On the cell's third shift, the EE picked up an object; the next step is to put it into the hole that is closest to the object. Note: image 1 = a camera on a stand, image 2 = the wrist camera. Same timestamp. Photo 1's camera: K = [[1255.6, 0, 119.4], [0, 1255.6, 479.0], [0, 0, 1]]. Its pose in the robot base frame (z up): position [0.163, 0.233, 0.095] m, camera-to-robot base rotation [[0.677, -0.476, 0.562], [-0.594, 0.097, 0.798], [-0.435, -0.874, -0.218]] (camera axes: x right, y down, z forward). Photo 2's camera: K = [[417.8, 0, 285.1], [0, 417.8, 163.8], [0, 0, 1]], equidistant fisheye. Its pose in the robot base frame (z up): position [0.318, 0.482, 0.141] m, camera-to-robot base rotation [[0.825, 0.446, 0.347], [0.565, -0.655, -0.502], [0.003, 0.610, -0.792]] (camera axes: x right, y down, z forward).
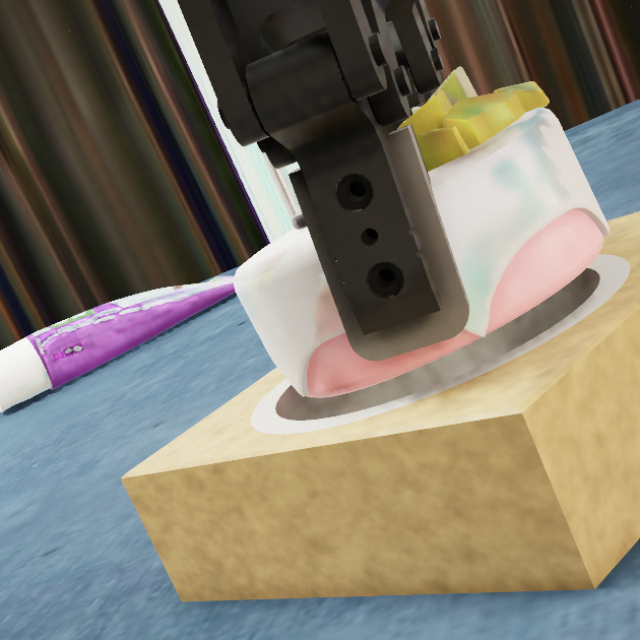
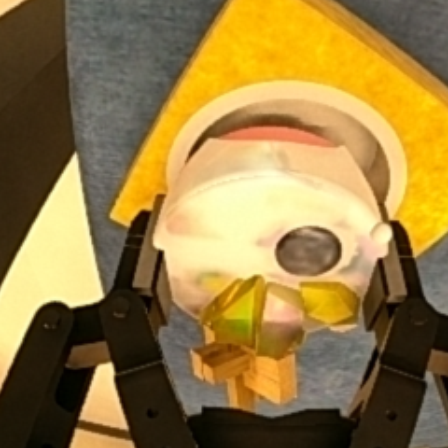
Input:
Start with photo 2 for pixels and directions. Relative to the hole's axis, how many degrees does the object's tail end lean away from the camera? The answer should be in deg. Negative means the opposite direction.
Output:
-4
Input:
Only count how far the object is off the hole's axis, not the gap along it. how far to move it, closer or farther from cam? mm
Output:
closer, 5.4 mm
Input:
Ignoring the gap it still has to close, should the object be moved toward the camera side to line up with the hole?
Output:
Yes
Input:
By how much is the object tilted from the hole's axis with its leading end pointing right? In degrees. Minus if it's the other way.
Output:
-1
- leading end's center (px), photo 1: (446, 320)
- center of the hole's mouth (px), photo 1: (430, 341)
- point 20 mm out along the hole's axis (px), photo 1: (393, 256)
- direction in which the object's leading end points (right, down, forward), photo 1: [0.49, 0.86, 0.17]
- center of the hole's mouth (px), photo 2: (286, 191)
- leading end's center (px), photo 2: (270, 210)
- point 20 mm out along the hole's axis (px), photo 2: (287, 233)
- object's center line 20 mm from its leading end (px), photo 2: (269, 252)
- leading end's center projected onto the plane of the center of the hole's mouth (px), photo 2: (270, 202)
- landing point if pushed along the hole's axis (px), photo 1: (454, 338)
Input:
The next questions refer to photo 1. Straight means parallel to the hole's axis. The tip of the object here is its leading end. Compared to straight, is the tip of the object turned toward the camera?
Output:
Yes
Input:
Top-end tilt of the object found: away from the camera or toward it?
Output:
The top end is tilted 2° away from the camera.
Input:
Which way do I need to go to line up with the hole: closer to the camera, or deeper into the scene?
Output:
Deeper into the scene.
